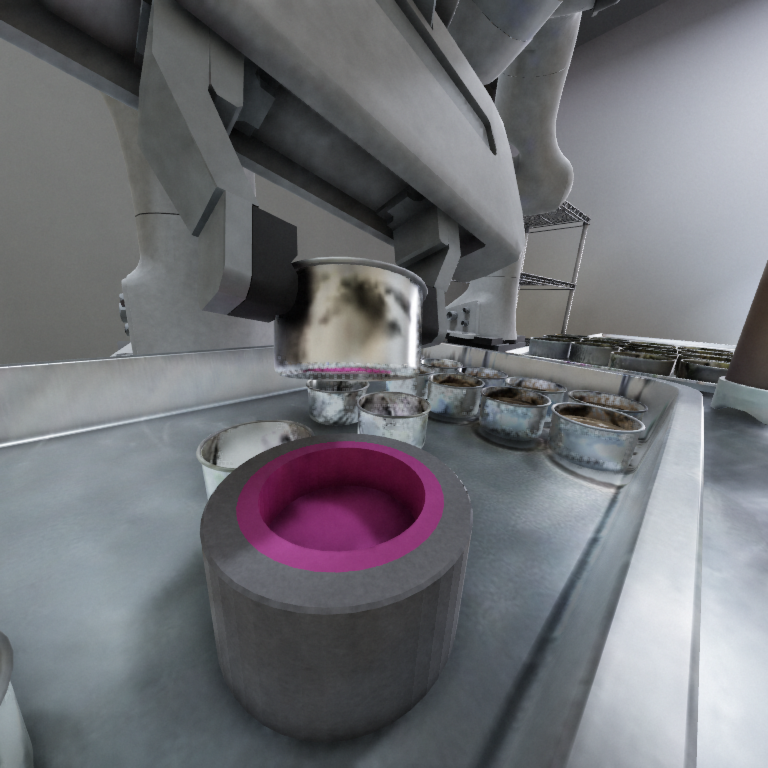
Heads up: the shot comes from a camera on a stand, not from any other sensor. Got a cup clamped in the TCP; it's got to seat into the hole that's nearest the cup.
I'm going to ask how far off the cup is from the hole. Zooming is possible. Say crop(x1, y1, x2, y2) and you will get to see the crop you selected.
crop(110, 220, 520, 630)
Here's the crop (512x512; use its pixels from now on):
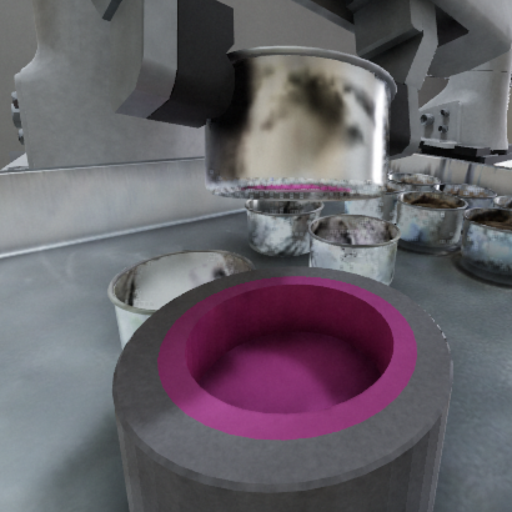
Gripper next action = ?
Tilt the cup's tail end 19° toward the viewer, pivoting on its leading end. Move the cup 12 mm toward the viewer. Then guide it straight in.
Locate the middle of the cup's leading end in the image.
[298, 196]
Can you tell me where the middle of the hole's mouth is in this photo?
[293, 332]
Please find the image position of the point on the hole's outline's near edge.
[291, 413]
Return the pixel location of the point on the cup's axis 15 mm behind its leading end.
[299, 129]
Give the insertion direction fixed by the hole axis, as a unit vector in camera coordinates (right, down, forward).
[-0.05, 0.96, 0.27]
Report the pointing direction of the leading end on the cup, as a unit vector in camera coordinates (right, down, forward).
[-0.01, 1.00, -0.05]
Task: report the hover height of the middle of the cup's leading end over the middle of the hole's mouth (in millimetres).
26 mm
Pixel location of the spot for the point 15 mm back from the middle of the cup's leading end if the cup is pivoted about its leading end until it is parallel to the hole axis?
[299, 128]
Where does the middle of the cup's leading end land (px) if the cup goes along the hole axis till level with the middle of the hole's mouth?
[296, 302]
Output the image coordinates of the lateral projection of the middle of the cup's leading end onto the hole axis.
[295, 212]
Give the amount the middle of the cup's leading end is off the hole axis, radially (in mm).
12 mm
